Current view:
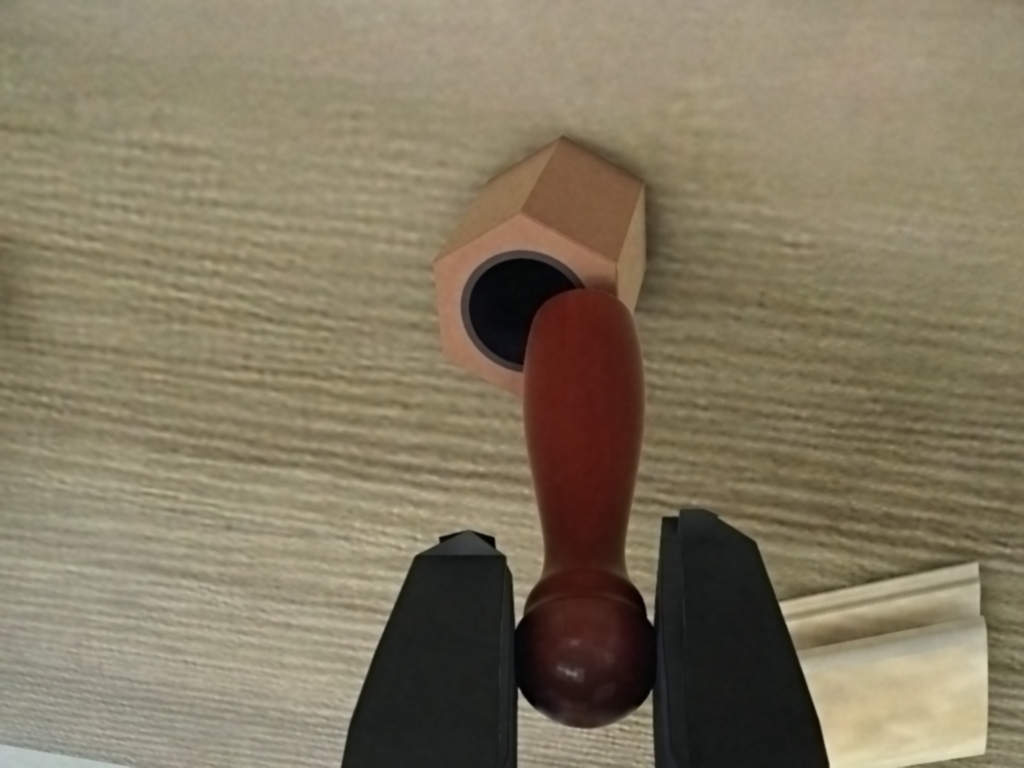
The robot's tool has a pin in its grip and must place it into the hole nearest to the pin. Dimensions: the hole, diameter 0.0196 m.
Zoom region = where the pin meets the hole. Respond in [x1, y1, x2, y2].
[330, 90, 880, 640]
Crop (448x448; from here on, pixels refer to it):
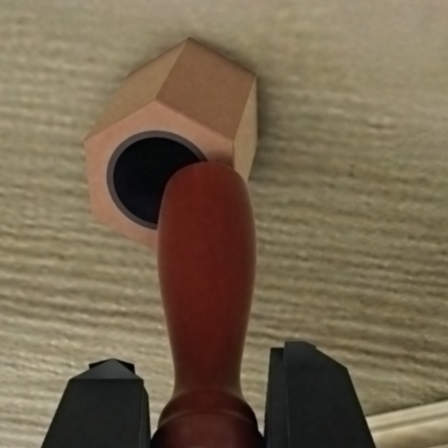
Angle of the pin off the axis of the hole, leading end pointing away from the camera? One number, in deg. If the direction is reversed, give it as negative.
-10
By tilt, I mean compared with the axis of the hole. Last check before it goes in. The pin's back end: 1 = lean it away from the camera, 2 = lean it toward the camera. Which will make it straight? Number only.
2
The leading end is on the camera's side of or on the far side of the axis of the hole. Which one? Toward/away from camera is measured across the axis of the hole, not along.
camera's side
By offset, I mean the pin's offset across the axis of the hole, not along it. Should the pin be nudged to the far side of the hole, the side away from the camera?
Yes
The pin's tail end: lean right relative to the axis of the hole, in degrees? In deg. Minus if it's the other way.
13
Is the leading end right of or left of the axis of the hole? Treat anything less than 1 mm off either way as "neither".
right
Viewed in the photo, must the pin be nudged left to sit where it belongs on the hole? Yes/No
Yes
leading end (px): [206, 193]
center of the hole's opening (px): [159, 181]
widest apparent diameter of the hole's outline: 96 px
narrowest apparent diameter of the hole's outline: 85 px
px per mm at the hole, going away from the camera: 4.4
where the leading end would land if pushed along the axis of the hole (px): [209, 185]
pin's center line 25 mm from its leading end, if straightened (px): [185, 253]
